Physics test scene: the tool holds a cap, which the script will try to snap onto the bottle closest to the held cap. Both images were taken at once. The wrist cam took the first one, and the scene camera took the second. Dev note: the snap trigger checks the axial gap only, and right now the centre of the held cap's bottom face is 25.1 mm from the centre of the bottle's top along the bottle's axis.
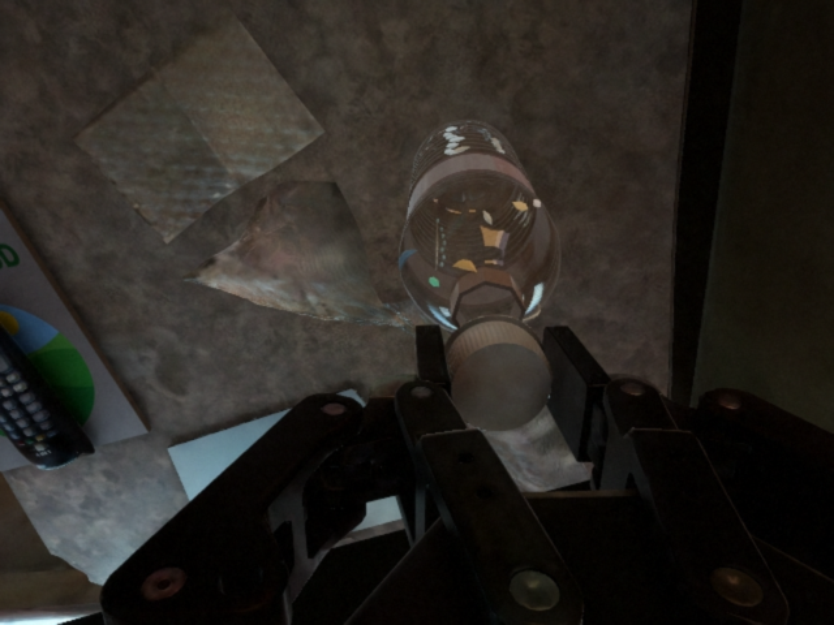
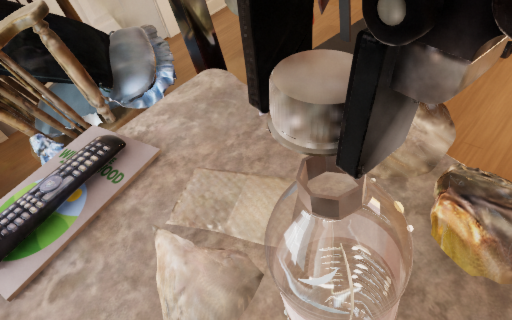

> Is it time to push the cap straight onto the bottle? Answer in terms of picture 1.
No. Swing the cap's tail end 6° left and 6° farther from the camera, pivoting on its leading end. Shift the cap 1.2 mm right and 2.5 mm closer to the camera. Then guide it straight on.
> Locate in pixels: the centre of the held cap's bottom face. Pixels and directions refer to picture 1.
(491, 362)
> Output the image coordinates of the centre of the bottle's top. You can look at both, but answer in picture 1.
(488, 314)
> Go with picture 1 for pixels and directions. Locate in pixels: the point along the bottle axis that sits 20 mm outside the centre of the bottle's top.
(493, 345)
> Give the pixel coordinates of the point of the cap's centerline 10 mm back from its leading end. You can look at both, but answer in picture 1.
(497, 378)
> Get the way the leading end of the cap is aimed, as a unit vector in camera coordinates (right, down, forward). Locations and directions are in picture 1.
[-0.04, -0.36, 0.93]
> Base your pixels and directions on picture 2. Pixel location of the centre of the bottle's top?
(330, 172)
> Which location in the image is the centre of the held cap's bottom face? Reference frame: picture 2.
(319, 120)
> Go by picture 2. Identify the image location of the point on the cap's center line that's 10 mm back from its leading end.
(321, 92)
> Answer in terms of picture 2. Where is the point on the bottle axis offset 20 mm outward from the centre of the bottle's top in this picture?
(328, 129)
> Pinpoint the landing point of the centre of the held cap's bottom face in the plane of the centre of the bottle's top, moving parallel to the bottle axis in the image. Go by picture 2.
(323, 175)
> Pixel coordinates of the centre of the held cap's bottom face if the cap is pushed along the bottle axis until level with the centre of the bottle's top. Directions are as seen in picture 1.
(485, 321)
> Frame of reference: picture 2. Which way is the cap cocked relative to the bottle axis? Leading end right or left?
left
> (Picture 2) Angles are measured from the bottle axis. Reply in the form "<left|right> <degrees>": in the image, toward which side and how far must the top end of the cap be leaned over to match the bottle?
left 8
